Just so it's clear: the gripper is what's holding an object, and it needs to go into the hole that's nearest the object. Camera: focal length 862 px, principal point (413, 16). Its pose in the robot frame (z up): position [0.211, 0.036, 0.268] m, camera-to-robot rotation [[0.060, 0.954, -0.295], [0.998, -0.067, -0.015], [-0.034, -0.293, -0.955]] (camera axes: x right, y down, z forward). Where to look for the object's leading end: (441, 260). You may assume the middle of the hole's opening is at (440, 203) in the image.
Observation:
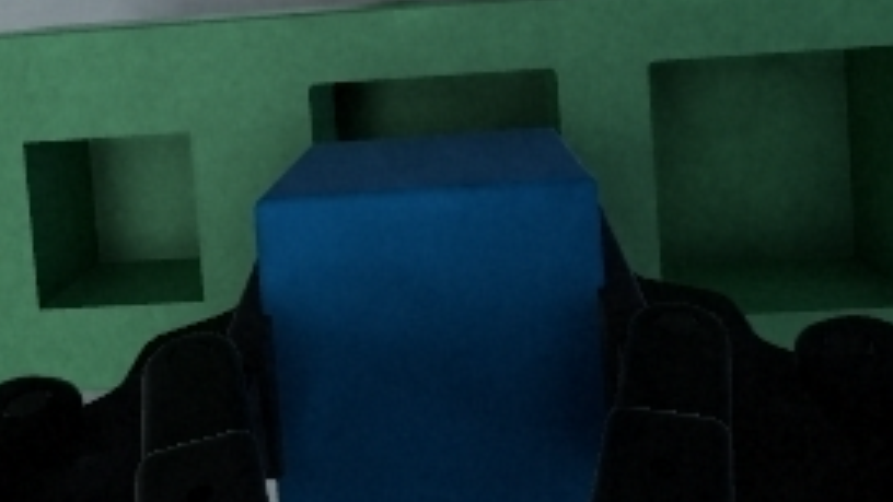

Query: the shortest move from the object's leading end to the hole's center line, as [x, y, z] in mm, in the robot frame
[-10.1, 0.5, 3.6]

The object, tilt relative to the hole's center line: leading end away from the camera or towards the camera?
away

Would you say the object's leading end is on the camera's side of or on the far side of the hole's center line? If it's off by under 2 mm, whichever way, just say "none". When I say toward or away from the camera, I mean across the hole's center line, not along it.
far side

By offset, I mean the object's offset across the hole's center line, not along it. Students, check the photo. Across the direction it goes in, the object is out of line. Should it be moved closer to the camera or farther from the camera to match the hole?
Closer

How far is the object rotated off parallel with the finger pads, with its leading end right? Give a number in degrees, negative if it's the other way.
1

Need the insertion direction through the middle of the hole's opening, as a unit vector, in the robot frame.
[-0.33, 0.05, -0.94]

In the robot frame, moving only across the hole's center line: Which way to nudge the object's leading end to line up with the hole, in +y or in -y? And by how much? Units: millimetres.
0.5 mm +y

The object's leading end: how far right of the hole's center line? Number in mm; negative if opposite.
1.3

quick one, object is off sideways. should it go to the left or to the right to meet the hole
to the left

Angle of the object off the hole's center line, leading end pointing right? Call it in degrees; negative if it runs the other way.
-1
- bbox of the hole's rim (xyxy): [307, 67, 574, 334]
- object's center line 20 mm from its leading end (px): (439, 295)
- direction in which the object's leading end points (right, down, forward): [0.04, -0.02, 1.00]
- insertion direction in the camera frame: [0.06, -0.05, 1.00]

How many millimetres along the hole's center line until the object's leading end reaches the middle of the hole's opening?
Unclear from nearly end-on: roughly 0 to 14 mm. A side view would settle it.
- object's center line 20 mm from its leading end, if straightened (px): (437, 298)
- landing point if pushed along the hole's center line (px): (441, 256)
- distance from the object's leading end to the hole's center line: 10.8 mm
